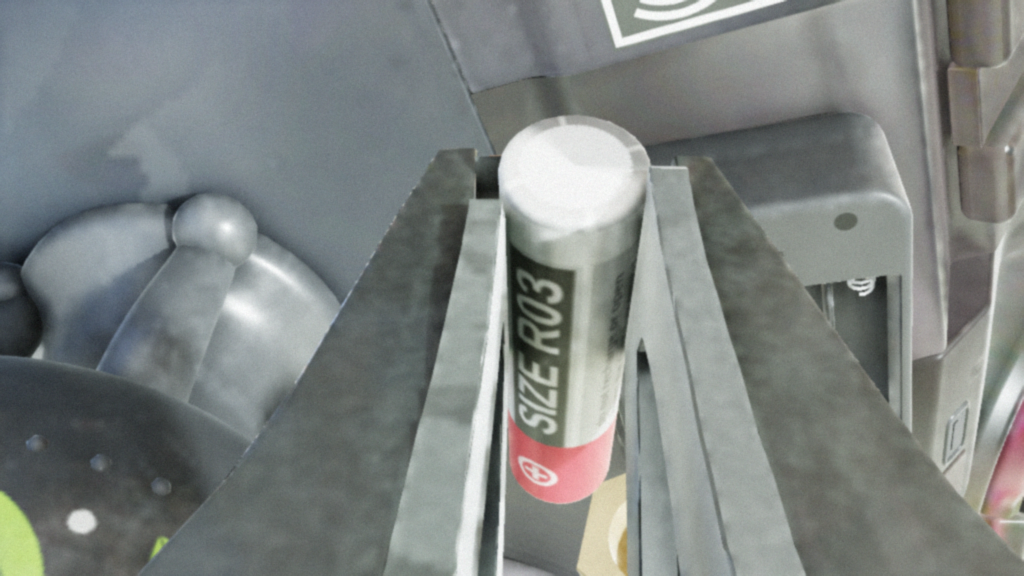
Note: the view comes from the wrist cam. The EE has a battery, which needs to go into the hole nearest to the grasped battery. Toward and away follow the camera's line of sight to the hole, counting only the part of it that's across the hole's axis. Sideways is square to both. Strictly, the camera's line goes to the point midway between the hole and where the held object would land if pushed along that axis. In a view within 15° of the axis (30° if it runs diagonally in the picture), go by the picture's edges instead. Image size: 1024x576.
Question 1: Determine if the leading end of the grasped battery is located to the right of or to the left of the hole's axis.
Left
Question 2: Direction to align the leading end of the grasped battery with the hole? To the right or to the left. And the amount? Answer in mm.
Right, 6.6 mm
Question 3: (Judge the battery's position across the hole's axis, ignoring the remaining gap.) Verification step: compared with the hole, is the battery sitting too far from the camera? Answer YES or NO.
NO
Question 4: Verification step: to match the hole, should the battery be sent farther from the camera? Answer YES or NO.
YES
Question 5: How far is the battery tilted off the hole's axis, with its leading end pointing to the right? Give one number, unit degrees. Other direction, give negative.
-14
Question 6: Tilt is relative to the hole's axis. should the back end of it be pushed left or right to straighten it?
left
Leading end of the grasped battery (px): (559, 464)
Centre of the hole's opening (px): (659, 535)
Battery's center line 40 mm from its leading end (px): (572, 209)
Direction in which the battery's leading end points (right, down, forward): [0.02, 0.59, 0.81]
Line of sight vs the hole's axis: 22°
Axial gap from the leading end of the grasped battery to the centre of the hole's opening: 33.4 mm
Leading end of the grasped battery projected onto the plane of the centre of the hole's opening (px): (621, 571)
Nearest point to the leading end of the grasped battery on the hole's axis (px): (608, 420)
